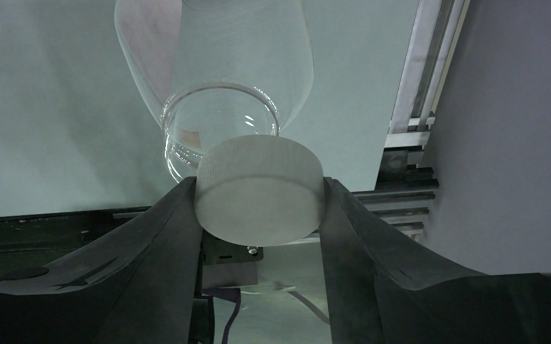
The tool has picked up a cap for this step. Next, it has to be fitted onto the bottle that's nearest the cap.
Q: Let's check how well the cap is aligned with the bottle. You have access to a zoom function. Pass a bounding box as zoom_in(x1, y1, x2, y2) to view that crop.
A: zoom_in(120, 40, 400, 320)
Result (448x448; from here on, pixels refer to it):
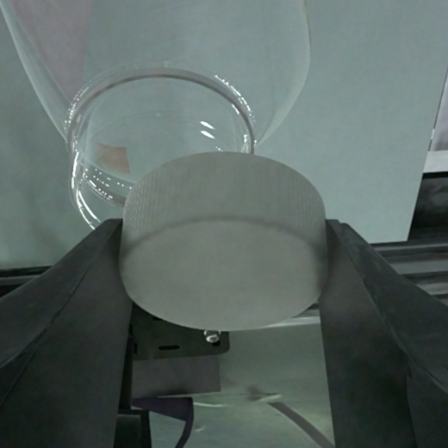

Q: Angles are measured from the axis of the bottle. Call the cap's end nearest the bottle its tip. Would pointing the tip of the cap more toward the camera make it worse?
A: Yes

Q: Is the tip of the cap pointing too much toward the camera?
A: Yes

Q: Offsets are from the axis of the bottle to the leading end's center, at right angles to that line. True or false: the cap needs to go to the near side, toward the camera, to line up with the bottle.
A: True

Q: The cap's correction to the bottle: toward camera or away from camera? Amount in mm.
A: Toward camera, 2.3 mm.

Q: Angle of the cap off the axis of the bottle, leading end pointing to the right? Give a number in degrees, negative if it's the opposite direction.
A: +4

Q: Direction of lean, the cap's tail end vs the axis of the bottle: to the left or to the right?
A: Left
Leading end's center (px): [225, 219]
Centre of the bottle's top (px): [162, 198]
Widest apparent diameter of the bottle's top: 174 px
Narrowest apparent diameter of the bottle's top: 119 px
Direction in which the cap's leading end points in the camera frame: [0.00, -0.78, 0.62]
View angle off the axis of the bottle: 46°
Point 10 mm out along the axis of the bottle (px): [162, 233]
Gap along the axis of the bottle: 0.0048 m
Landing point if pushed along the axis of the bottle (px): [223, 203]
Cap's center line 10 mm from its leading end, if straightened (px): [228, 255]
